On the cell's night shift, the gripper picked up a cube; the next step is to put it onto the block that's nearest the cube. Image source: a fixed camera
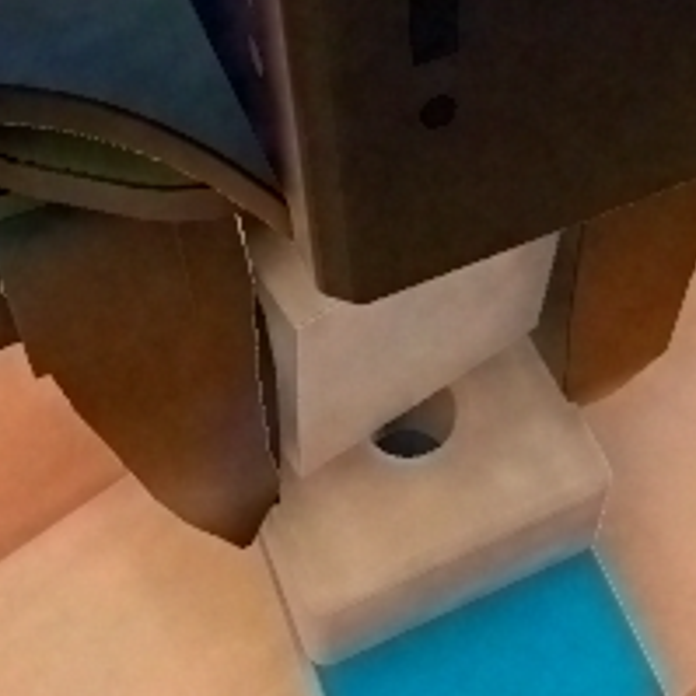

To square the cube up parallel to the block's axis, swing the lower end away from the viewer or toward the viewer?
Toward
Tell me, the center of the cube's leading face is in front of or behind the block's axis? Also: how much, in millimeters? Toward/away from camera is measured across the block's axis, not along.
11 mm behind
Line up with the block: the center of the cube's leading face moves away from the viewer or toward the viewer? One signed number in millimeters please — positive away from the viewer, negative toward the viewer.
-11
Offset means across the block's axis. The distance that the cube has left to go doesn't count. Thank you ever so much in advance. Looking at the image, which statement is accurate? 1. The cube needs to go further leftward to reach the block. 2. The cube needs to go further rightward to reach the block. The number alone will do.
2
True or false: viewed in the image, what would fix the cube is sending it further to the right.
True
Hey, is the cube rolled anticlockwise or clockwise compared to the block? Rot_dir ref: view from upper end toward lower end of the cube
Anticlockwise
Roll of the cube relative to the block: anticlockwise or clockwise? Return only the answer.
Anticlockwise
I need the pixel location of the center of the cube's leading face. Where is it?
[354, 270]
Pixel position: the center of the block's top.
[405, 403]
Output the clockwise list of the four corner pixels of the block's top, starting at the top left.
[200, 331], [485, 226], [623, 480], [307, 620]
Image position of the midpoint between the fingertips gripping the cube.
[388, 382]
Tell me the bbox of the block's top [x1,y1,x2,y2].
[200, 226, 623, 620]
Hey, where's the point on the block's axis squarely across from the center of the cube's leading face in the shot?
[406, 372]
